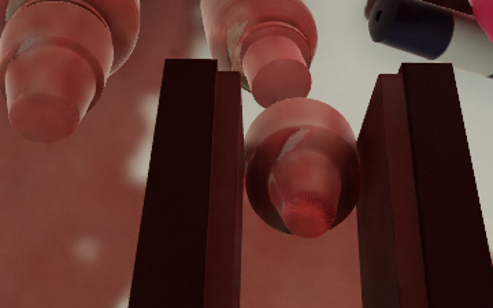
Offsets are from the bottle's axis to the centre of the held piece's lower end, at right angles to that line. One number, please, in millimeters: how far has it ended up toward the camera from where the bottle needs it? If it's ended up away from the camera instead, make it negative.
+4.8 mm
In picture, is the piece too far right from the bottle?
No
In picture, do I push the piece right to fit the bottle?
Yes
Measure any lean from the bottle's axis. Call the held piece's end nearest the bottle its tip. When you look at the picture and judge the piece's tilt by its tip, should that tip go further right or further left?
The tip should go further left.
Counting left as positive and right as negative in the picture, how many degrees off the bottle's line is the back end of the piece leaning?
4°
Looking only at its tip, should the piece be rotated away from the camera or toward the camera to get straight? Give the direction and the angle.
Toward the camera, 20°
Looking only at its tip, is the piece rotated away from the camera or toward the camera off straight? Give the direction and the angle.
Away from the camera, 20°
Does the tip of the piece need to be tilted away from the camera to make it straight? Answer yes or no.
no
